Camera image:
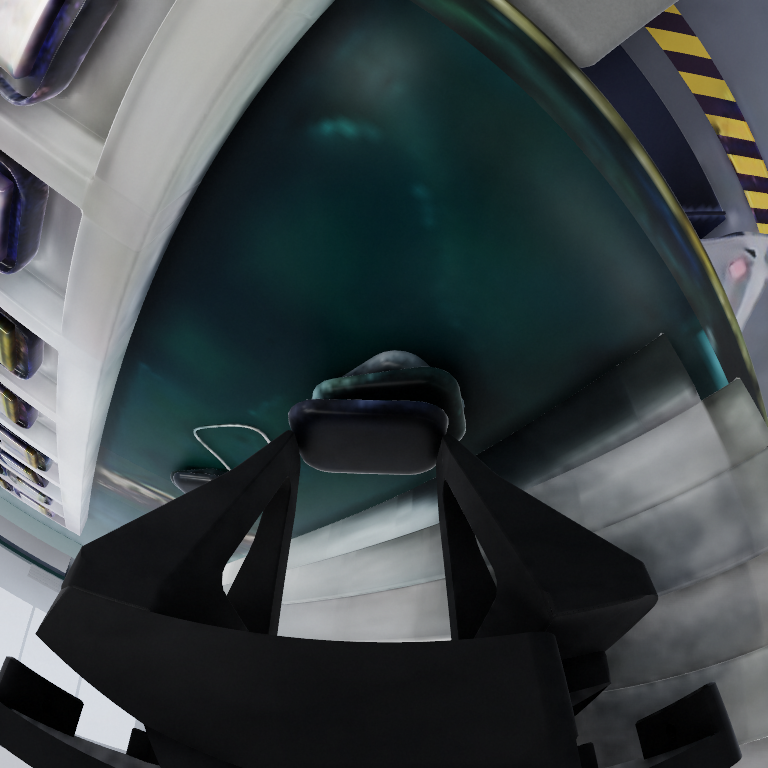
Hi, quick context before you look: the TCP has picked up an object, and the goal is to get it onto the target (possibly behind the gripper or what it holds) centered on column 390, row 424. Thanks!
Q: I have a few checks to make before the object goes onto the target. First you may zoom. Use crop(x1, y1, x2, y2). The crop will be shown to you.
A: crop(230, 330, 560, 660)
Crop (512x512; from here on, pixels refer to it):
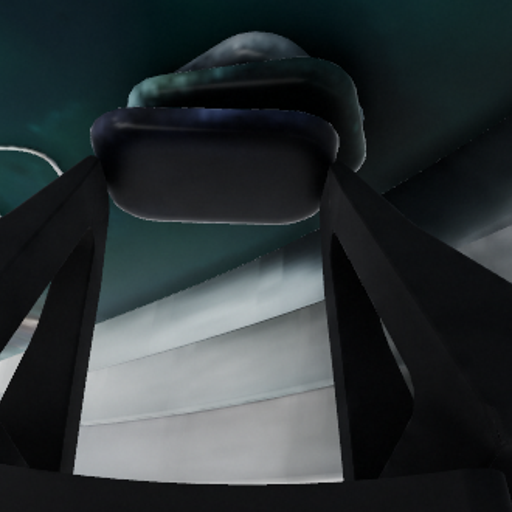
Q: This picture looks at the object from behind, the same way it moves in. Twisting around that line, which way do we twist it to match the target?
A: Counterclockwise.
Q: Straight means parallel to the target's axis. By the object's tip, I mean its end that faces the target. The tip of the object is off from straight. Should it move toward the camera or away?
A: away
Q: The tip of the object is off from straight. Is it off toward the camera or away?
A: toward
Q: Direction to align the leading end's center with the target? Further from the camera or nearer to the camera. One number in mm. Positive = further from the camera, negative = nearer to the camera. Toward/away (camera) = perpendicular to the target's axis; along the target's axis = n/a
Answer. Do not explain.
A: 0
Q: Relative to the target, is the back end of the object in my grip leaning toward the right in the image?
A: Yes
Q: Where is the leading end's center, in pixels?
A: (215, 168)
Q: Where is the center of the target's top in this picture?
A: (248, 147)
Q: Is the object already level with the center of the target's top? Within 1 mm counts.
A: no
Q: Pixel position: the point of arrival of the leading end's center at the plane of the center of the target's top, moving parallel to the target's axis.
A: (218, 143)
